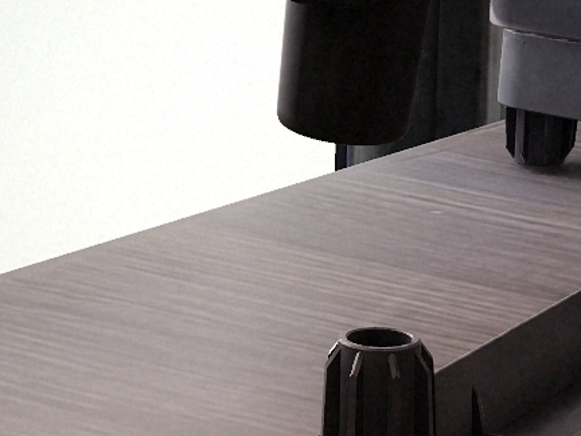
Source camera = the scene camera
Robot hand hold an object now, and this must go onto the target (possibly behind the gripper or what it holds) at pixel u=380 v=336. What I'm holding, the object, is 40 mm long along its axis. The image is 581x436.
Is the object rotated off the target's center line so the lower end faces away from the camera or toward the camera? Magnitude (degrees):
Away, 3°

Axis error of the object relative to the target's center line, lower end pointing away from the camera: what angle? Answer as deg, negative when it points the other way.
3

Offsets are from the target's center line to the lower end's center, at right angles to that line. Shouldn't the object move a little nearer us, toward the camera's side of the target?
Yes

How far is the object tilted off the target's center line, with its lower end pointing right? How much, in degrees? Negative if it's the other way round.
-6

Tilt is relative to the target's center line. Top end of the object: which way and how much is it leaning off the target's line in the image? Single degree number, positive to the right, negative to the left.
6°

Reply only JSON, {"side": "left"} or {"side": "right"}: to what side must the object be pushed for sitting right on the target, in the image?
{"side": "right"}

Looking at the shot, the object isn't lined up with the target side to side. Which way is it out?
Left

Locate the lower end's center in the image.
(341, 127)

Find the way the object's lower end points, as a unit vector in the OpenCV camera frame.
[-0.11, 0.94, 0.33]

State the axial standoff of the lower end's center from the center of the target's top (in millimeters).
35.7 mm

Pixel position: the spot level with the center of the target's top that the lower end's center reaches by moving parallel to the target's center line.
(336, 329)

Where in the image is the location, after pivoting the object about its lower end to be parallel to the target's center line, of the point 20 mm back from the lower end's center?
(344, 11)
